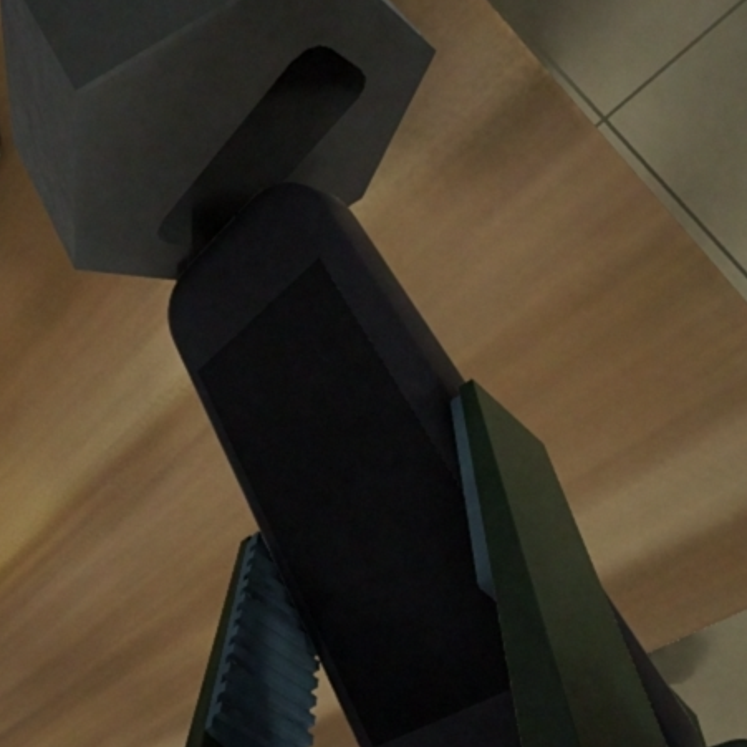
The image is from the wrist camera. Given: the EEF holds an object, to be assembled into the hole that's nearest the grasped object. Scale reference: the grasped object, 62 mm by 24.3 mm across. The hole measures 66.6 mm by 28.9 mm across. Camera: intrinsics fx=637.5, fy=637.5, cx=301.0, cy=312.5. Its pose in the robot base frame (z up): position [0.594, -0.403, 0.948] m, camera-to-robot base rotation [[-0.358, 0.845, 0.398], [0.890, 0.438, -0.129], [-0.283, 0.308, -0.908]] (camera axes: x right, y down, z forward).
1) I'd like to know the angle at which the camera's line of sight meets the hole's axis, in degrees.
54
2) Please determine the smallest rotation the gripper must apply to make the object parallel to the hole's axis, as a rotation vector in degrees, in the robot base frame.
[-3, 0, 2]
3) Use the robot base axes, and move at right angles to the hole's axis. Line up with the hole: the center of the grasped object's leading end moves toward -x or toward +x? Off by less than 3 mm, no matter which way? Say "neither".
-x
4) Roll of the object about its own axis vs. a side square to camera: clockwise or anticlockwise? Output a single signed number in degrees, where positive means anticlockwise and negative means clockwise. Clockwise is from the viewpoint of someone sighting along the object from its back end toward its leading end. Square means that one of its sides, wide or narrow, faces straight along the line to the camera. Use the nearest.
+30
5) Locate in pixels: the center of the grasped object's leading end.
(237, 238)
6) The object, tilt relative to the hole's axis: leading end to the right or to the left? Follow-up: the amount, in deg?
3° right
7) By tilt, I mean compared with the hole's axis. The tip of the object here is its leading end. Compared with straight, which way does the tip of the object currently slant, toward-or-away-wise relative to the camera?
Away from the camera
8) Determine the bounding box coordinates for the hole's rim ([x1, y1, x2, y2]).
[146, 35, 375, 252]
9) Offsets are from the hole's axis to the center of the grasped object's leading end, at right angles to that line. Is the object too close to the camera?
No.
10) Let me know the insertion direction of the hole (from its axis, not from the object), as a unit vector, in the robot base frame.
[-0.33, -0.83, -0.44]
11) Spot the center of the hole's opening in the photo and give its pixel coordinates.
(259, 160)
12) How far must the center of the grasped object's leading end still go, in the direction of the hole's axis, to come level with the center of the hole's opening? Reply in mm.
3.6 mm
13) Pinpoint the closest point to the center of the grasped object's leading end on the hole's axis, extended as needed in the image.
(266, 170)
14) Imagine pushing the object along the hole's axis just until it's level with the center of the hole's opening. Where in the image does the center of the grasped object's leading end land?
(231, 229)
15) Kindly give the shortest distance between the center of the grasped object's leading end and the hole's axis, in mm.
26.2
